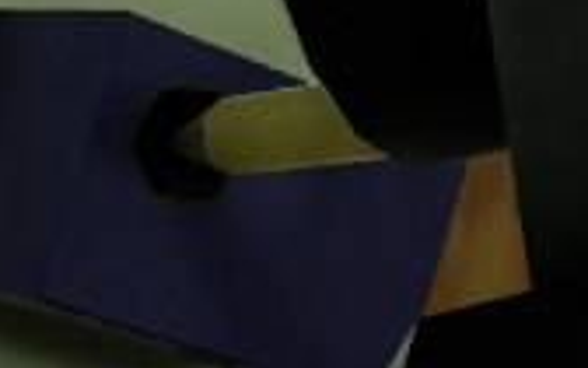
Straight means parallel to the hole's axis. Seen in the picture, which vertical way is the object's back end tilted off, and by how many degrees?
Up, 7.8°
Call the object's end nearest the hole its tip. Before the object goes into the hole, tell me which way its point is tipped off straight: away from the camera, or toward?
Toward
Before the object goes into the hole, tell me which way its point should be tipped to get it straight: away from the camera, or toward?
Away
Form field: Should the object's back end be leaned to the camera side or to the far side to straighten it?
The back end should be leaned 7.1° to the camera side.
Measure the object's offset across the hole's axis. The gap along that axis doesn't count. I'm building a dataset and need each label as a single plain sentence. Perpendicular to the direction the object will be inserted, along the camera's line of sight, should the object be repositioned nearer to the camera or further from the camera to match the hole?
It should be repositioned further from the camera.
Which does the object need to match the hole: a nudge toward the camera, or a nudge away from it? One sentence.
It needs a nudge away from the camera.
